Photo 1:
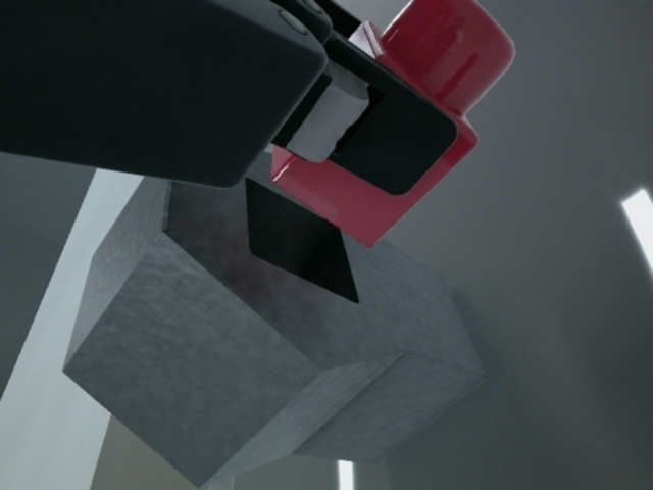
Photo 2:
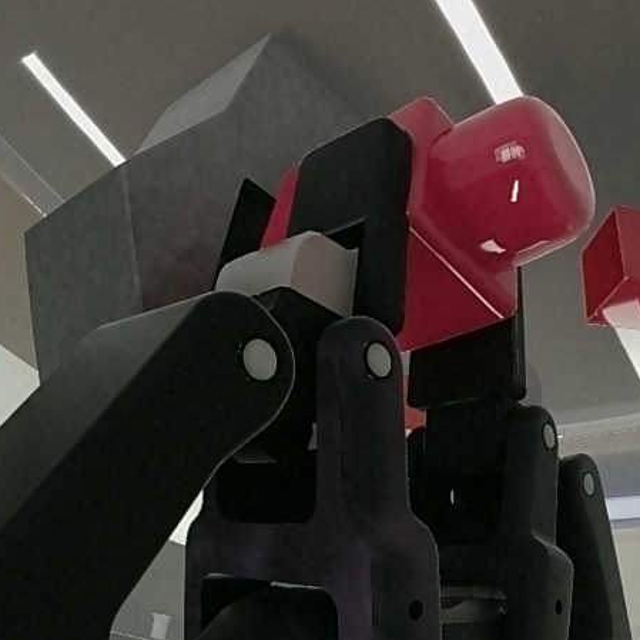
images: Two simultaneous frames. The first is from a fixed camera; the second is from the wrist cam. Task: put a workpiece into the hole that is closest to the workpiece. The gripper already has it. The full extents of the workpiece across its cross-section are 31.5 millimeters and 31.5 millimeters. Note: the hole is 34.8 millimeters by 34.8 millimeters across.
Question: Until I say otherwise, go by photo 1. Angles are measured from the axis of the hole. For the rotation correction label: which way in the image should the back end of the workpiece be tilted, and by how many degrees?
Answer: Left, 3°

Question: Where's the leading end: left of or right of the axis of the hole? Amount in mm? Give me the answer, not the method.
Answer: left, 5.2 mm

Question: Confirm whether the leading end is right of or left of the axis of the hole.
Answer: left

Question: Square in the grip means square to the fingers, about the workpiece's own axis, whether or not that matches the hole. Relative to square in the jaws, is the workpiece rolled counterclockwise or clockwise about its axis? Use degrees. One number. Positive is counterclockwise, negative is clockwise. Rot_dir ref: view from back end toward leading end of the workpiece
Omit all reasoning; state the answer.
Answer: -10

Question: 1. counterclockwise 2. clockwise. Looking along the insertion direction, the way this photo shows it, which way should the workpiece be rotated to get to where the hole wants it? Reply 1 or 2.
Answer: 1

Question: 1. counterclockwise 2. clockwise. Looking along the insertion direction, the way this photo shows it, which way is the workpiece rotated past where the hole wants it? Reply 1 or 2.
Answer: 2

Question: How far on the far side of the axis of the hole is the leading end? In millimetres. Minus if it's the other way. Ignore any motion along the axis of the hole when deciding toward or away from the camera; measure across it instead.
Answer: 0.1

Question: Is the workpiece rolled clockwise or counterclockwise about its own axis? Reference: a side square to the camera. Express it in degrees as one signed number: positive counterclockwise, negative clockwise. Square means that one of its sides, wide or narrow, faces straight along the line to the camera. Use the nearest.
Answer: 21

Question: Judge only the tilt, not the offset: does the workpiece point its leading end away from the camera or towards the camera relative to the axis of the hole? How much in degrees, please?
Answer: towards, 1 deg

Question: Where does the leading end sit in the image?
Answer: (320, 186)

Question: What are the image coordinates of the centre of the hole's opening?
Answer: (300, 238)

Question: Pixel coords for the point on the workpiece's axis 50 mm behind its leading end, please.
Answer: (460, 34)

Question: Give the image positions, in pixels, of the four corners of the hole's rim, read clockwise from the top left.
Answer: (244, 175), (339, 227), (360, 305), (249, 253)

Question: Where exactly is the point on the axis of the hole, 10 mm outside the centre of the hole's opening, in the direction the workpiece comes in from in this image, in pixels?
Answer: (322, 213)

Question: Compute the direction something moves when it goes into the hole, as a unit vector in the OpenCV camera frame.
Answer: [-0.60, 0.67, 0.43]

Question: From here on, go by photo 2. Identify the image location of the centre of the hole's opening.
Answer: (283, 275)

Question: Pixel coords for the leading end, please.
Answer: (320, 269)

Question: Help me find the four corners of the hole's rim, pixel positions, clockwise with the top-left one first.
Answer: (244, 175), (344, 249), (324, 373), (205, 306)

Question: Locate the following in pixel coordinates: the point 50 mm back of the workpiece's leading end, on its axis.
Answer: (534, 172)

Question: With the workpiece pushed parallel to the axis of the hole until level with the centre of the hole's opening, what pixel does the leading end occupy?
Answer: (271, 286)

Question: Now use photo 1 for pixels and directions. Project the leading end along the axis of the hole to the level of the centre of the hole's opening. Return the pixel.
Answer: (286, 226)

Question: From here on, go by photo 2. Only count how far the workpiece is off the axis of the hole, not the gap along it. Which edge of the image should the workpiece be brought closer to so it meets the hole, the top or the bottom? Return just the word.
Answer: top

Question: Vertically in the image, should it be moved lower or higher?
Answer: Higher
